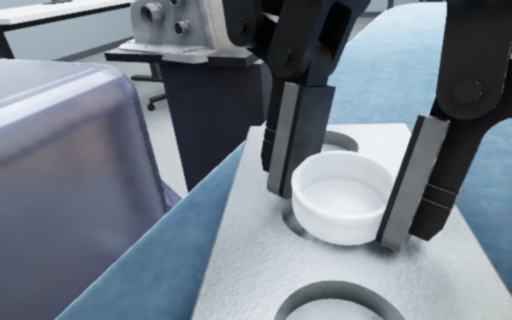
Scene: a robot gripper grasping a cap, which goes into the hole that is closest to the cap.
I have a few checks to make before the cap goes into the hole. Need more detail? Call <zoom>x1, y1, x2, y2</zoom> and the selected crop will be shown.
<zoom>240, 100, 450, 310</zoom>
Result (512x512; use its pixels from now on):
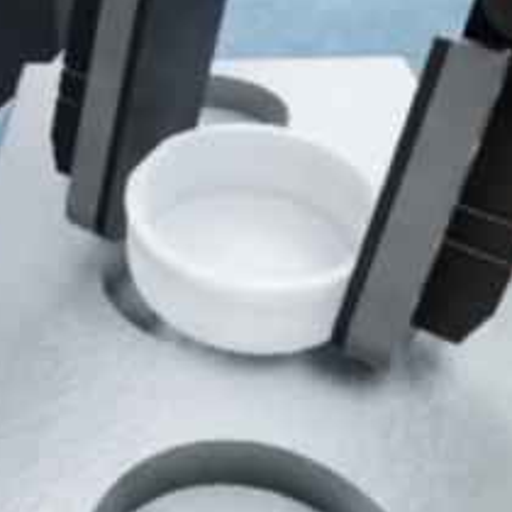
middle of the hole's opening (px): (215, 268)
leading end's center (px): (245, 270)
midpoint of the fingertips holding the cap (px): (251, 228)
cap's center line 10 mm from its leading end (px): (252, 214)
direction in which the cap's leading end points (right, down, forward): [0.07, 0.80, 0.59]
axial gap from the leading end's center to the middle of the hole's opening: 3.3 mm
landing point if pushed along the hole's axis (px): (244, 288)

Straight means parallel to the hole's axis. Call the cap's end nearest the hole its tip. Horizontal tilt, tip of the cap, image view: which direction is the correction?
Right

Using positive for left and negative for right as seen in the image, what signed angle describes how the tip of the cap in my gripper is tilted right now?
1.6°

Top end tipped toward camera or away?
toward

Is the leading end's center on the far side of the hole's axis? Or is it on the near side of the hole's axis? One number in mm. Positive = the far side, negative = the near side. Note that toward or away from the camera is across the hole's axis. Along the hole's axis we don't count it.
-3.8

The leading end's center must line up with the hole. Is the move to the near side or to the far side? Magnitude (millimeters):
3.8 mm to the far side
